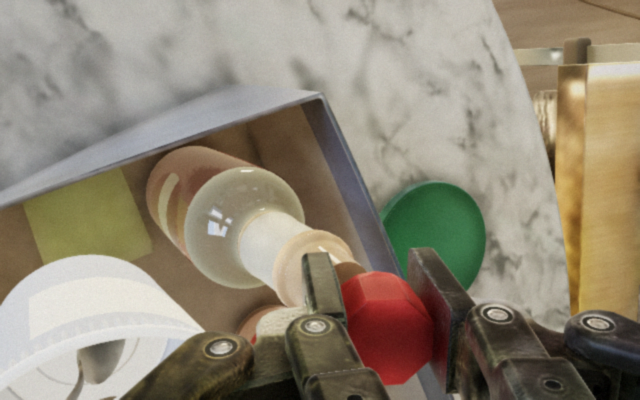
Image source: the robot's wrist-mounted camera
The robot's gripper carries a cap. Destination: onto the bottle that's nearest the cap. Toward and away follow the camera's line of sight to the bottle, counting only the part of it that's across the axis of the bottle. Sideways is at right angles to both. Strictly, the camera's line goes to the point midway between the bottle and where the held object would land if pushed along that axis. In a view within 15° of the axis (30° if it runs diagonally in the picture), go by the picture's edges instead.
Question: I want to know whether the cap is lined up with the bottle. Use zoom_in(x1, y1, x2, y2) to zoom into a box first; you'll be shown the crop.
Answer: zoom_in(310, 240, 460, 390)
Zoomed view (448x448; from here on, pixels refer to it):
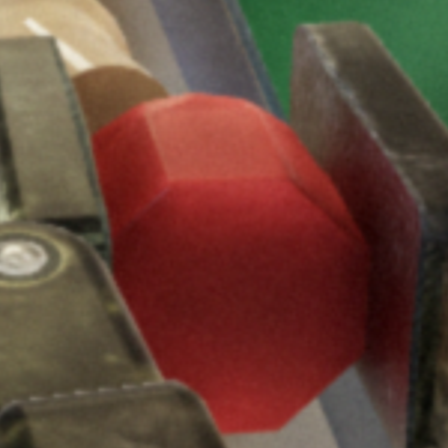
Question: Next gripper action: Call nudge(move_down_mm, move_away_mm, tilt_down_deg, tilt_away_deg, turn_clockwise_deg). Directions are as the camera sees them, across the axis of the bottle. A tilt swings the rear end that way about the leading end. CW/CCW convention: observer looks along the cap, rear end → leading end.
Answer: nudge(-0.5, -0.3, -18, 10, 0)
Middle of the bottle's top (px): (102, 156)
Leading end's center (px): (189, 219)
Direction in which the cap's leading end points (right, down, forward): [-0.11, -0.32, 0.94]
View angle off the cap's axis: 31 deg
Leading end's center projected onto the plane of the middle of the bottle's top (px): (102, 162)
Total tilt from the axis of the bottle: 20 deg
